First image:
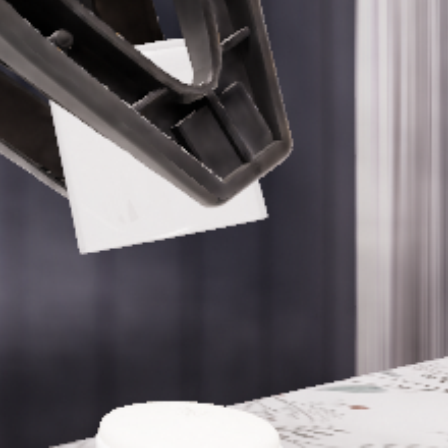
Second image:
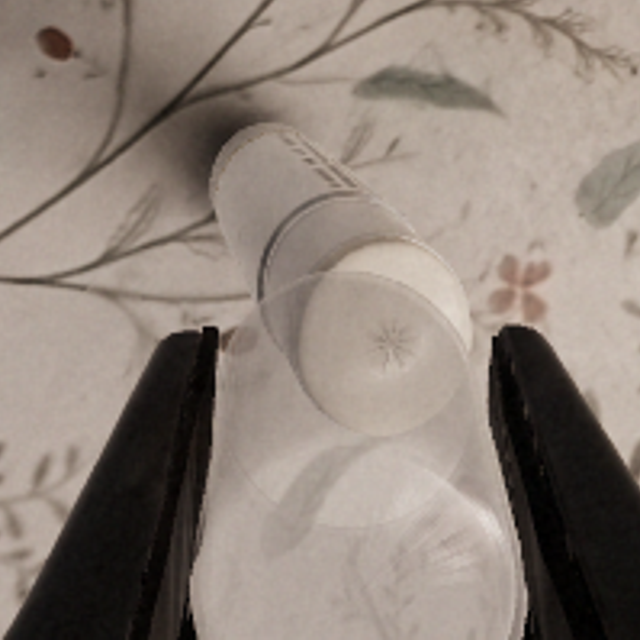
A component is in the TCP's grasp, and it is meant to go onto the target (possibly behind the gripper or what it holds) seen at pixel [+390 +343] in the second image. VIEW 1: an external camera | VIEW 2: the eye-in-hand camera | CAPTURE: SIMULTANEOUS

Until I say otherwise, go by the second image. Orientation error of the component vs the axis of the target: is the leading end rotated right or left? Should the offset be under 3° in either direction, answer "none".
right

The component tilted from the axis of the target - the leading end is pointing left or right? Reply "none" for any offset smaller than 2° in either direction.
right

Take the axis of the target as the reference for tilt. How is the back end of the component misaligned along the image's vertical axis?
Tilted down

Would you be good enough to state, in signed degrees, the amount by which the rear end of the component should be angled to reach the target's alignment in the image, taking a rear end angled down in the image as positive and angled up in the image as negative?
-8.6°

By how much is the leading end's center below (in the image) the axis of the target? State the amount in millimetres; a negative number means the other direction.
-2.6

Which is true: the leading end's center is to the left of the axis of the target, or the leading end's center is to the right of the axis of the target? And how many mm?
10.5 mm left
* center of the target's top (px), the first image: (187, 411)
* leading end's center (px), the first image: (172, 236)
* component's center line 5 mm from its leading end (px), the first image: (164, 200)
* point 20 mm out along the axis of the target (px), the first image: (187, 257)
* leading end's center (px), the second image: (347, 401)
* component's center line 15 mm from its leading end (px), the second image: (352, 506)
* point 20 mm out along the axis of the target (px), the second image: (445, 415)
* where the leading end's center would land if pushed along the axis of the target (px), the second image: (304, 325)
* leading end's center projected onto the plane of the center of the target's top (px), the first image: (173, 389)
